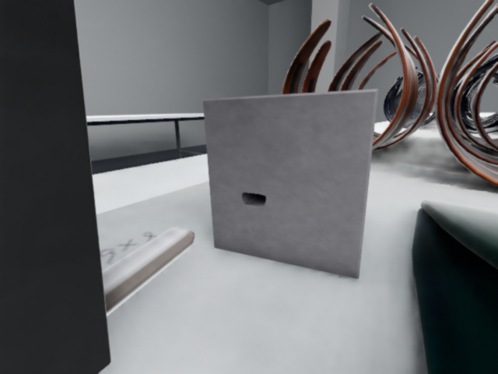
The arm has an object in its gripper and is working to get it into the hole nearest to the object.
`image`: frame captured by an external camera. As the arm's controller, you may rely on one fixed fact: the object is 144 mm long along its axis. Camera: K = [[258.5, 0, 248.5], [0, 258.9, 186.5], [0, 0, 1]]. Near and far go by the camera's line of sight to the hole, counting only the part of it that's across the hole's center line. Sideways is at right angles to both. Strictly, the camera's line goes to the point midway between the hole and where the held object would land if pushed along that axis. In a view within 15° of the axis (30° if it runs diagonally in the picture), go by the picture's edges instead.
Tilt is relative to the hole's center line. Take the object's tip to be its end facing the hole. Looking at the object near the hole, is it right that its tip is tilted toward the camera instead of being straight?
Yes
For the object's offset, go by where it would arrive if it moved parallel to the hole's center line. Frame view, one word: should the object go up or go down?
down
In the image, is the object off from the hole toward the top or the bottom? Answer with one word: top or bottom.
top
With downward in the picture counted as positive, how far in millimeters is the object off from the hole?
-3.4 mm
